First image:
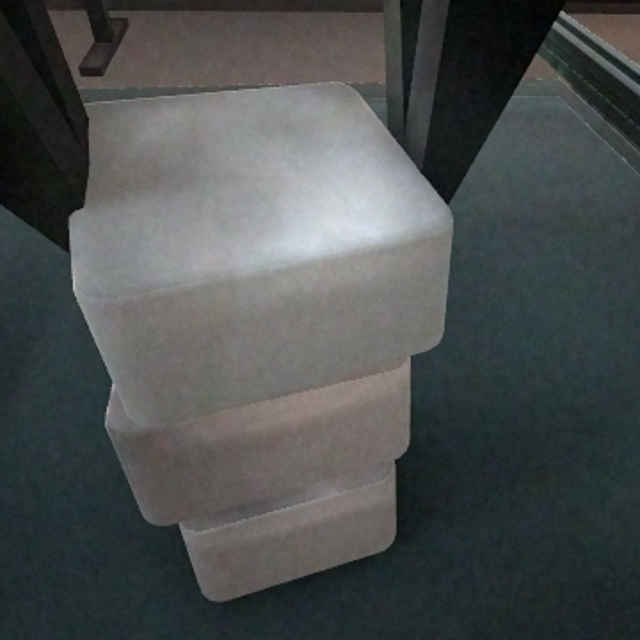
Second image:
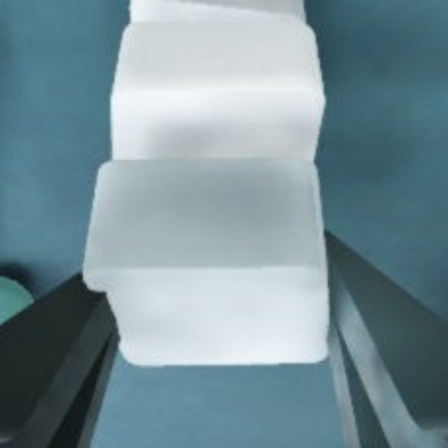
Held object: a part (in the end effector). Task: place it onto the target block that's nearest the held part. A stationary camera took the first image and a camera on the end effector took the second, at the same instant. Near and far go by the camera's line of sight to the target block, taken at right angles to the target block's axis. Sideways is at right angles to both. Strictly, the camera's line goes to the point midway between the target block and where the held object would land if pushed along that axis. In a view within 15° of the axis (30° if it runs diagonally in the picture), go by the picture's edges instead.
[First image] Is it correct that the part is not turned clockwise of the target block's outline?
Yes

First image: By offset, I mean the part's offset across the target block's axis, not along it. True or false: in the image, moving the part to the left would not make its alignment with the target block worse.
True

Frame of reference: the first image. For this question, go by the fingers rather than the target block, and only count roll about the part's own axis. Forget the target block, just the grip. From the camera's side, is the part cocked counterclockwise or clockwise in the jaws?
counterclockwise

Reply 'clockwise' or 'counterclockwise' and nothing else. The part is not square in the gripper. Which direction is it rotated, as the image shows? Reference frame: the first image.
counterclockwise

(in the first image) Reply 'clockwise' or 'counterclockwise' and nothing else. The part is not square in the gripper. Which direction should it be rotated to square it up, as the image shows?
clockwise

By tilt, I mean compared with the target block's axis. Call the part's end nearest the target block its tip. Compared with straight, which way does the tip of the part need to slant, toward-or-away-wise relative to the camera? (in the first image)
Toward the camera

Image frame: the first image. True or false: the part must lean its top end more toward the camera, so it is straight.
False

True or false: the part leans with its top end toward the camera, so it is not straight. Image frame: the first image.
True

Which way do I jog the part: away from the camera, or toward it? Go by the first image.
away

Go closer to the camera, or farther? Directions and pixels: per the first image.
Farther.
